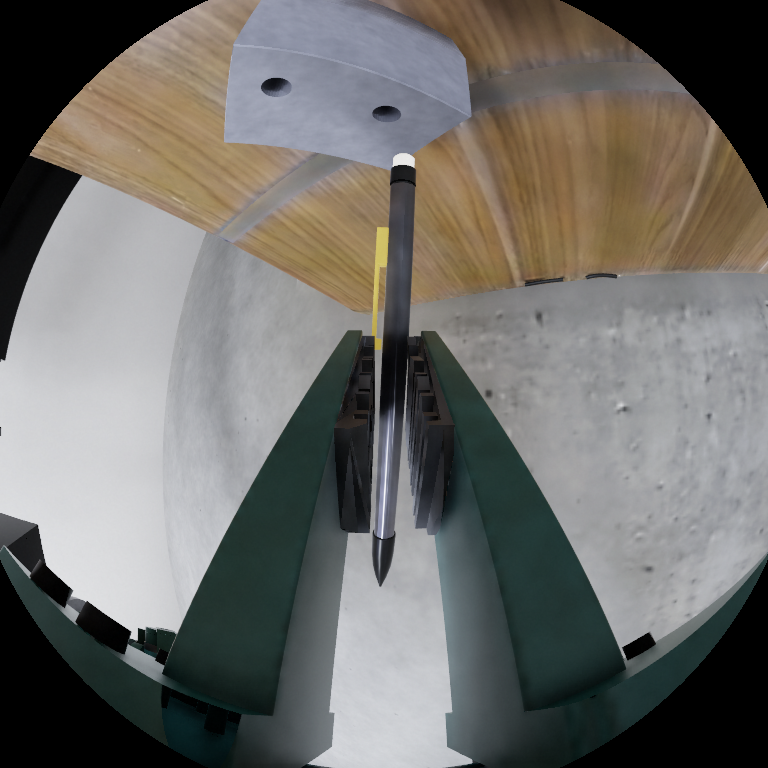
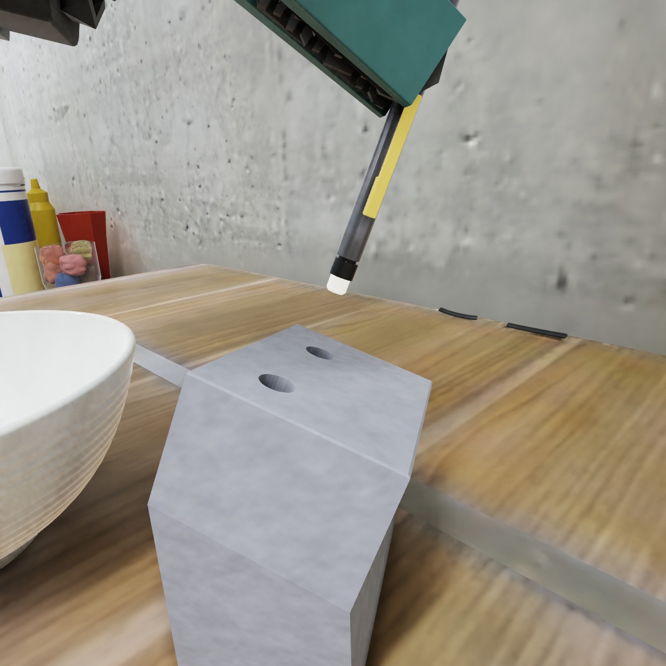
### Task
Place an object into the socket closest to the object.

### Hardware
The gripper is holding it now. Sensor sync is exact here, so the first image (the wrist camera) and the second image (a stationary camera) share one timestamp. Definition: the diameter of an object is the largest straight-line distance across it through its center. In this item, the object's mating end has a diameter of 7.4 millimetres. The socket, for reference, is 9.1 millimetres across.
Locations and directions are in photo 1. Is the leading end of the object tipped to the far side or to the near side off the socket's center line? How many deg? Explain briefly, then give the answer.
If it were straight, the object would be seen about 57° from end-on
It's seen about 58° from end-on
Its tail end leans 58 - 57 = 1° to the far side, so its leading end points to the near side
Answer: 1 deg to the near side
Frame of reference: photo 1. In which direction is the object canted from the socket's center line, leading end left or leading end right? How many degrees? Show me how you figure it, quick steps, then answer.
Leading end at [403, 157]
50 mm back along its center line: [396, 320]
If it were straight, that would be at [395, 320]
The difference has a component of 1.4 px right
At about 3.7 px/mm, that's 1.4 / 3.7 = 0.4 mm
Its tail end leans asin(0.4 / 50) = 0° that way
Answer: 0 deg
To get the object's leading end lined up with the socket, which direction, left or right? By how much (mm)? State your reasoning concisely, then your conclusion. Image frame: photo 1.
Leading end at [403, 157], socket at [386, 114]
Gap along the axis ≈ 18.2 mm
Pushed straight in, it lands at [405, 114]
Its miss has a component of 19.2 px right
Scale that way ≈ 3.21 px/mm
Offset = 19.2 / 3.21 = 6.0 mm
Answer: 6.0 mm left
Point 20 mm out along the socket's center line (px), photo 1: [383, 161]
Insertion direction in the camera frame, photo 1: [0.06, -0.98, -0.20]
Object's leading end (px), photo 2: [335, 291]
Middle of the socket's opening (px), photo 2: [319, 352]
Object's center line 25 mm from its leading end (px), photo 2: [364, 212]
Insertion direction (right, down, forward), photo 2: [-0.34, 0.91, 0.25]
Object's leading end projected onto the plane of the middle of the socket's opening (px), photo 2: [315, 345]
